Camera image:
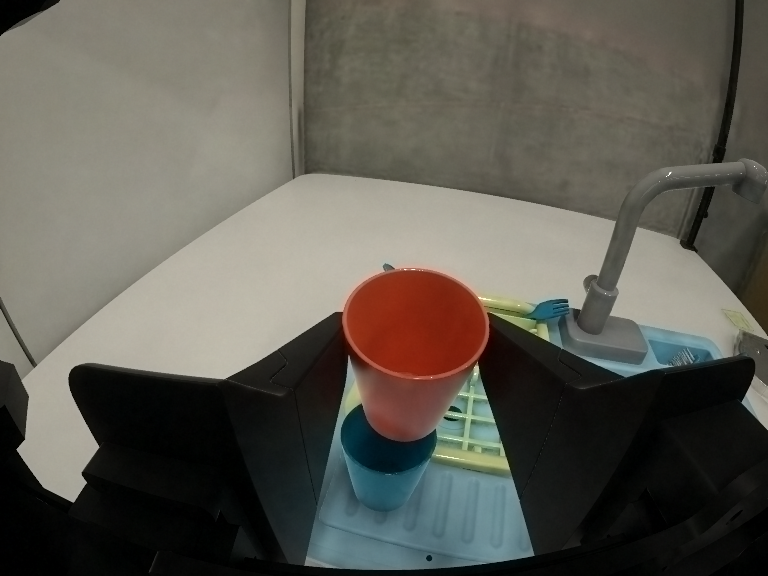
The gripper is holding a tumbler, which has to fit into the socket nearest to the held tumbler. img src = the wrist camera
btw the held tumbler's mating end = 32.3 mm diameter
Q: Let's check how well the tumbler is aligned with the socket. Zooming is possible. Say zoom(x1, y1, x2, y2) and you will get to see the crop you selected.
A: zoom(250, 260, 520, 530)
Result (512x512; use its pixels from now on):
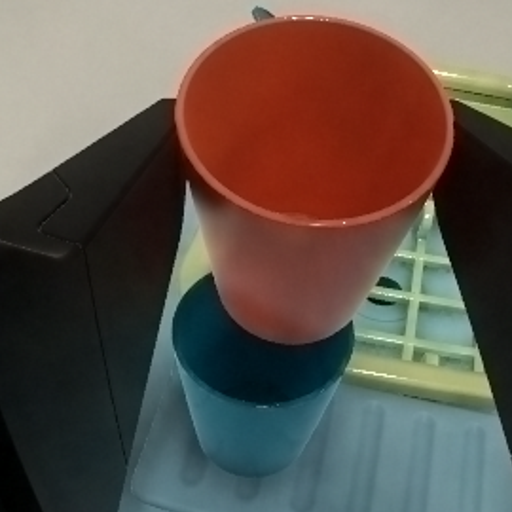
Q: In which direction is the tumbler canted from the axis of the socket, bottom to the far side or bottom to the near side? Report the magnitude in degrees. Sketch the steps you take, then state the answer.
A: If it were straight, the tumbler would be seen about 39° from end-on
It's seen about 28° from end-on
Its rear end leans 39 - 28 = 11° to the near side, so its bottom points to the far side
=> Far side, 11°
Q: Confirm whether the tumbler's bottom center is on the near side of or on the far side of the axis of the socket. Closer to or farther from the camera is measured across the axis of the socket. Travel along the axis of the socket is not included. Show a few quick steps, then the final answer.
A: Bottom at [291, 277], socket at [263, 328]
Gap along the axis ≈ 17.6 mm
Pushed straight in, it lands at [284, 325]
Its miss has a component of 5.9 px to the far side
Scale that way ≈ 3.61 px/mm
Offset = 5.9 / 3.61 = 1.6 mm
=> Far side
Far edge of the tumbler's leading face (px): [297, 215]
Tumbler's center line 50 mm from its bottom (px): [315, 120]
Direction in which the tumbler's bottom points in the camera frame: [-0.03, 0.72, 0.69]
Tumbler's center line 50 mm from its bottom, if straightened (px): [316, 77]
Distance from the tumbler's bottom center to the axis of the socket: 4.9 mm
